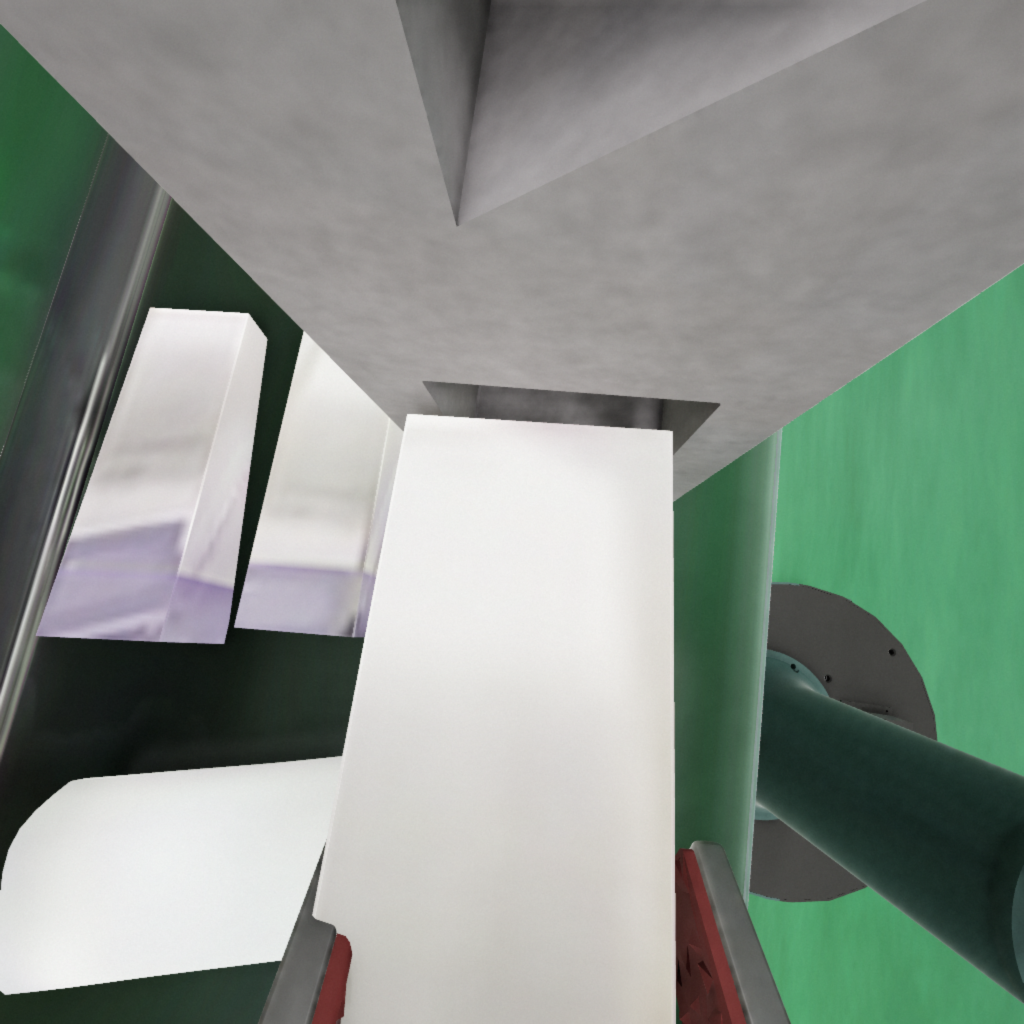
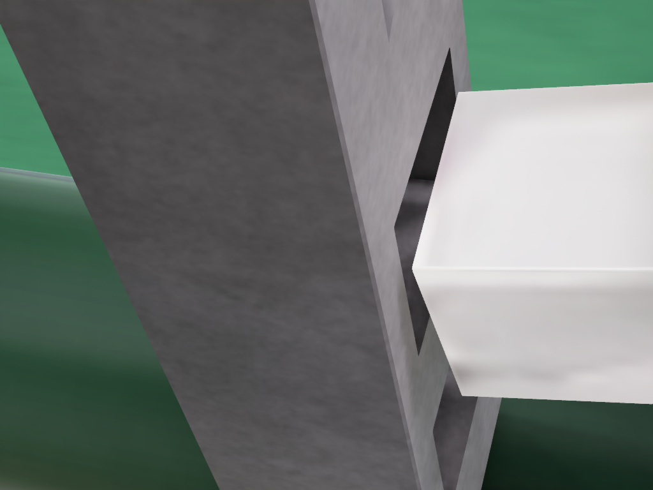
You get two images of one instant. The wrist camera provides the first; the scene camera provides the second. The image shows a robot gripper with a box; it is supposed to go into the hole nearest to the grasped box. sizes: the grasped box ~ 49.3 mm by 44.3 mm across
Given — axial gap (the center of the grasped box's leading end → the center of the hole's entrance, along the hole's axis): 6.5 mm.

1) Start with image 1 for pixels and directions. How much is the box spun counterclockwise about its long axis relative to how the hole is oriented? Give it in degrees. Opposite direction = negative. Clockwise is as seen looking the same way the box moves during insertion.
-1

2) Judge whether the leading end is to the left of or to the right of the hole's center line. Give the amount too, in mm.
Left, 5 mm

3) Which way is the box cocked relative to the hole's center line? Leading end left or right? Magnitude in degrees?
Left, 1 degree

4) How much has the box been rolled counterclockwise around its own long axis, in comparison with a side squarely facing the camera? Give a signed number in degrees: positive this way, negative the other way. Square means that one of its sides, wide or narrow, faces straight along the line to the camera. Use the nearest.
2

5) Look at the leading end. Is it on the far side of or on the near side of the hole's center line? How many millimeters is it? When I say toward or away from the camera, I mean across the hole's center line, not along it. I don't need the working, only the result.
Far side, 7 mm

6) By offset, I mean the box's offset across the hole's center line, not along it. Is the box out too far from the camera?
Yes

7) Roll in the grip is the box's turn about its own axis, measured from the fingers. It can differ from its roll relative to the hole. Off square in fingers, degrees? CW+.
-7°

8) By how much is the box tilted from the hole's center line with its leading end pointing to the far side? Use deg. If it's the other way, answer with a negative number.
9

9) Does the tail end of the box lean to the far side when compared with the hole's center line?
No
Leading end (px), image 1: (536, 469)
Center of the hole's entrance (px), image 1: (563, 435)
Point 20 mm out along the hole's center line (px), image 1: (553, 526)
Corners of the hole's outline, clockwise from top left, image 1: (421, 380), (722, 403), (658, 471), (469, 454)
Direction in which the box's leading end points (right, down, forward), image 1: [0.10, -0.95, 0.29]
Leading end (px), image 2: (460, 244)
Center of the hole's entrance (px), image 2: (433, 203)
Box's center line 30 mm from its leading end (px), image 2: (599, 244)
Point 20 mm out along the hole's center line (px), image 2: (526, 213)
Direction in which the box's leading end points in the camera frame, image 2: [-0.92, 0.00, 0.38]
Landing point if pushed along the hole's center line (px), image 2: (431, 241)
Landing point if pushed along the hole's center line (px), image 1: (539, 442)
